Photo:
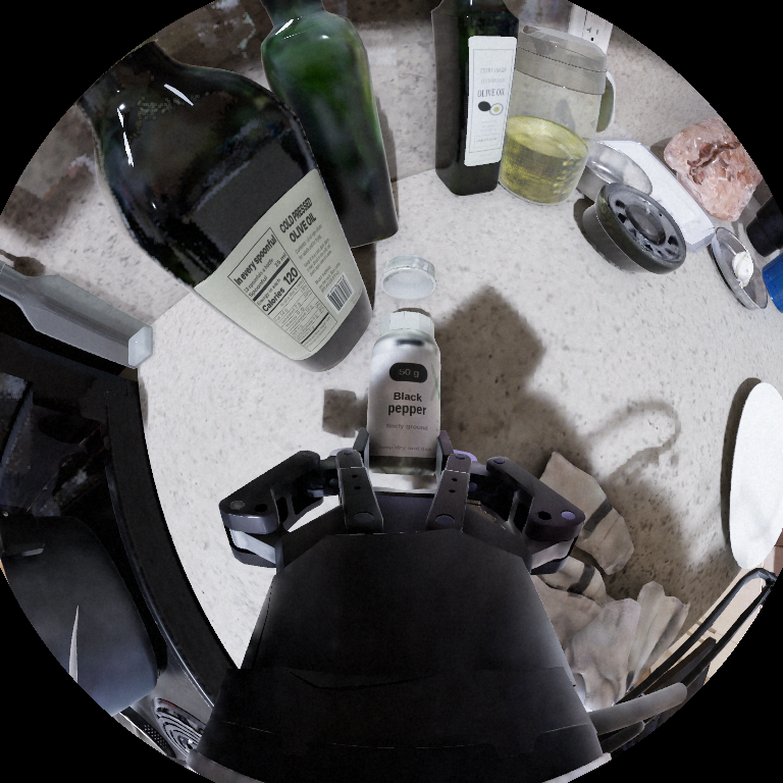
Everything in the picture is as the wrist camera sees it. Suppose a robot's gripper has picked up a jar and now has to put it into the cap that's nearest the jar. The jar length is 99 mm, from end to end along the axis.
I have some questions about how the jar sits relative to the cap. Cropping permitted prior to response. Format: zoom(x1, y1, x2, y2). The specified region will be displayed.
zoom(230, 220, 530, 520)
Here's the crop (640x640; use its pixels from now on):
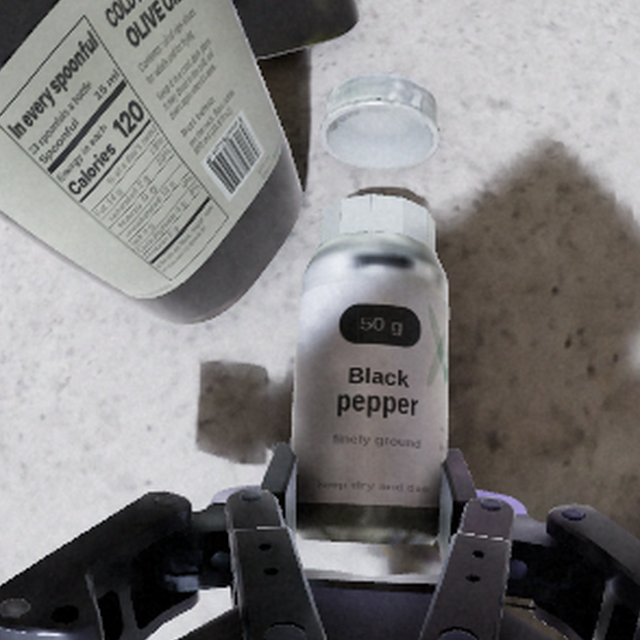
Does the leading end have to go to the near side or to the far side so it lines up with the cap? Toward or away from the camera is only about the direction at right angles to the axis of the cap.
Far side
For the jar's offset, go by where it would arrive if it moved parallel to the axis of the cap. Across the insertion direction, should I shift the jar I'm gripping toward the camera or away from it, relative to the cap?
I should shift it away from the camera.
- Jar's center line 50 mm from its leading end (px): [372, 374]
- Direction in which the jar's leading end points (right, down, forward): [0.05, -0.96, 0.26]
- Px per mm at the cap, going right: 2.8
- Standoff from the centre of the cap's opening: 0.0366 m
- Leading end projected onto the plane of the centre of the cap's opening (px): [380, 131]
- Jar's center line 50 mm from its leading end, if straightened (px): [371, 375]
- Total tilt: 1°
